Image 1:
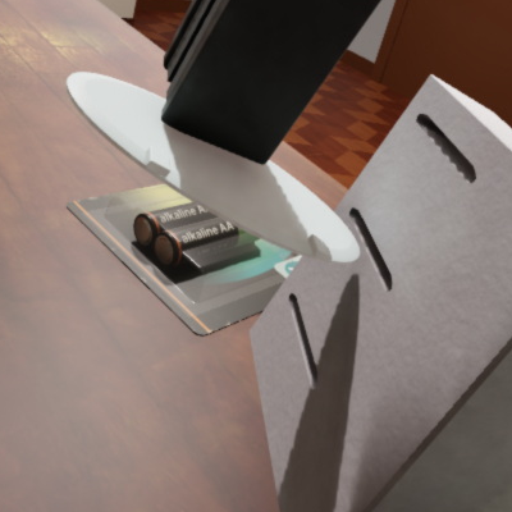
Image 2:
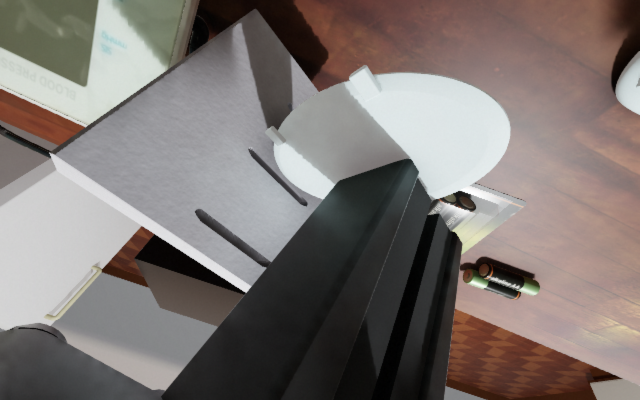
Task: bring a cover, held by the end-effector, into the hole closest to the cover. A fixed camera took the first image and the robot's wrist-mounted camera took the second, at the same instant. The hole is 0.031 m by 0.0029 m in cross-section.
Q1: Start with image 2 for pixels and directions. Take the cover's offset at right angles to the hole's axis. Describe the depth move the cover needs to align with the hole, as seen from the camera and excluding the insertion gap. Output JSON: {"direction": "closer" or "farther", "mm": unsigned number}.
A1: {"direction": "closer", "mm": 2.4}
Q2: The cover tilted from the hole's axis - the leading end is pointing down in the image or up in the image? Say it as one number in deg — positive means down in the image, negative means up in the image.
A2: -1
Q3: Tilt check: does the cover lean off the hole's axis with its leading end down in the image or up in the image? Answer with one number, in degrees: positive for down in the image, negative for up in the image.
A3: -1
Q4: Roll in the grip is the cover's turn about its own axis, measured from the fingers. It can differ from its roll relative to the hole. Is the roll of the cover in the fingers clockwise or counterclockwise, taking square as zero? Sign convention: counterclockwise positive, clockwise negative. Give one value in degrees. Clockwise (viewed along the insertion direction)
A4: 6
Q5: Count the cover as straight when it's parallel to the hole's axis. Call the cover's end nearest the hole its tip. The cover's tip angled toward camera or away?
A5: away
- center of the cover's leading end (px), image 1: [356, 243]
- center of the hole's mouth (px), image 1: [369, 244]
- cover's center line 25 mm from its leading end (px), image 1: [266, 192]
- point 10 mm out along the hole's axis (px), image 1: [332, 227]
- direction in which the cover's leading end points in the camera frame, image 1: [0.76, 0.48, 0.44]
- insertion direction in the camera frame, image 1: [0.82, 0.42, 0.39]
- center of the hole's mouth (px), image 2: [279, 179]
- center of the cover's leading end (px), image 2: [288, 178]
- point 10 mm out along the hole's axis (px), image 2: [295, 174]
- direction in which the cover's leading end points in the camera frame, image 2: [-0.60, 0.07, 0.80]
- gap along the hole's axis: 1.8 mm
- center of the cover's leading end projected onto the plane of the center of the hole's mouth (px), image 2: [285, 179]
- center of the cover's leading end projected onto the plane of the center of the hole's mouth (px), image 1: [363, 246]
